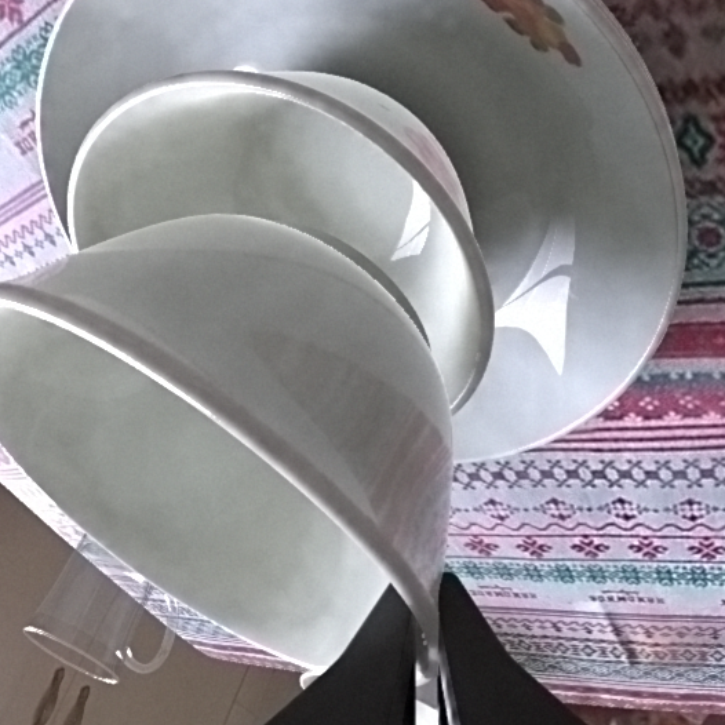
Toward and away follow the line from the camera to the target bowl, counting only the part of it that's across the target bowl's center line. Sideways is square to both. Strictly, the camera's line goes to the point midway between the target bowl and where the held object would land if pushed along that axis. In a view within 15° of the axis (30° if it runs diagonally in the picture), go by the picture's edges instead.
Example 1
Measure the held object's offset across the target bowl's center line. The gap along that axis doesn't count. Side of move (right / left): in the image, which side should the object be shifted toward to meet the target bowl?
Left
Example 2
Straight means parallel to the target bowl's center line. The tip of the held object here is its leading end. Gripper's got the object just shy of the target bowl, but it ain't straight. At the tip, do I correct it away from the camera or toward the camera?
Away
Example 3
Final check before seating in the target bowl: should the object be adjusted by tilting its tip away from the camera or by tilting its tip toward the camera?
It should be adjusted by tilting its tip 7.0° away from the camera.
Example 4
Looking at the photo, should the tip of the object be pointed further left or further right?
It should be pointed further left.
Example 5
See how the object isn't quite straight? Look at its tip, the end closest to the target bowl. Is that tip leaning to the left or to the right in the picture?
Right
